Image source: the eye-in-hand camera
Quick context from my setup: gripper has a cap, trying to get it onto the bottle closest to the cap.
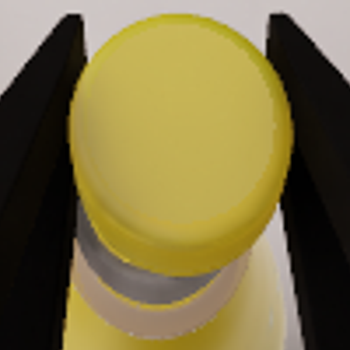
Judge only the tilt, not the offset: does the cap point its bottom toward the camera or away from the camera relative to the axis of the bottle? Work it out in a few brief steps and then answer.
If it were straight, the cap would be seen about 19° from end-on
It's seen about 15° from end-on
Its upper end leans 19 - 15 = 4° toward the camera, so its bottom points away from the camera
Answer: Away
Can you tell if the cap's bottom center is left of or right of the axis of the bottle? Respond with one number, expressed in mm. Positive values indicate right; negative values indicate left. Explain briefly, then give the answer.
Bottom at [178, 152], bottle at [156, 183]
Gap along the axis ≈ 3.2 mm
Pushed straight on, it lands at [178, 160]
Its miss has a component of 21.6 px right
Scale that way ≈ 6.52 px/mm
Offset = 21.6 / 6.52 = 3.3 mm
Answer: +3.3
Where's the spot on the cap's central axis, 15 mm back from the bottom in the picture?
[179, 120]
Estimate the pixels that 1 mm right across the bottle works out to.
6.6
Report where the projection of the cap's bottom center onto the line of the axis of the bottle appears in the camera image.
[155, 176]
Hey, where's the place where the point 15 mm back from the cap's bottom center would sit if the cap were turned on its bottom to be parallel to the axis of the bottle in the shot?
[180, 112]
